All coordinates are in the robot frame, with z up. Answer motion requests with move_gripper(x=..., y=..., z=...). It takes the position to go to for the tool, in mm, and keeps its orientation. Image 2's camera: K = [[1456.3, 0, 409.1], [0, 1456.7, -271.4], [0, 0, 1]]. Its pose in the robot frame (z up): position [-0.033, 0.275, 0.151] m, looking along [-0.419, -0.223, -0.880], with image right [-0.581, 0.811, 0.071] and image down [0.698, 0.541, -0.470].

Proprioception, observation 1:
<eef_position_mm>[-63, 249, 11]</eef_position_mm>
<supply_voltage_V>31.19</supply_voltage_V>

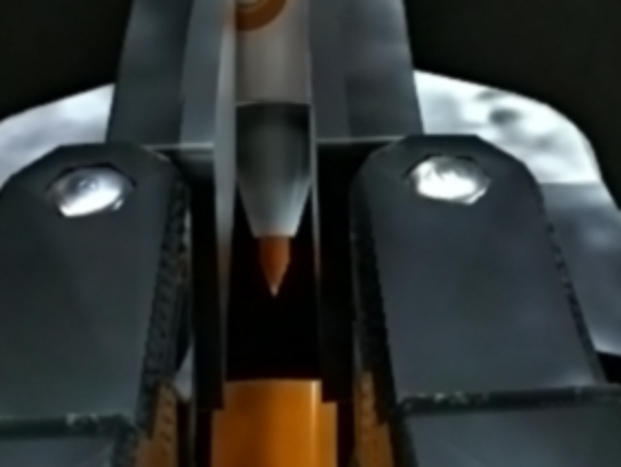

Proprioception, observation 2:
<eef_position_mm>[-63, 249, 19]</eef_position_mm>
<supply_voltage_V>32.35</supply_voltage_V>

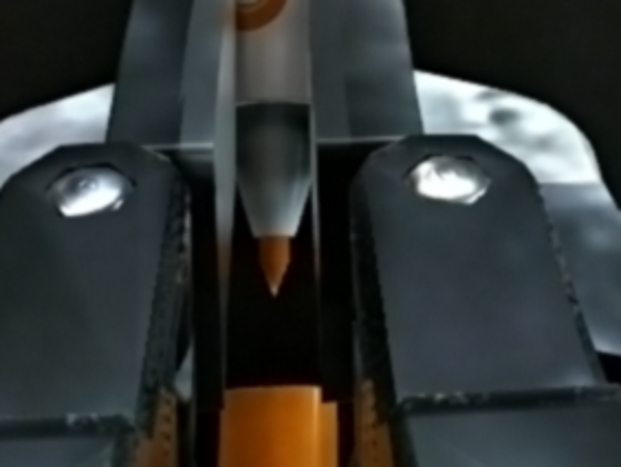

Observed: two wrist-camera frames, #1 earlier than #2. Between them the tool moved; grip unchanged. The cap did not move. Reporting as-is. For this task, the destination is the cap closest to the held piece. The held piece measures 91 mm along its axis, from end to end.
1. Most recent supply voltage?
32.35 V
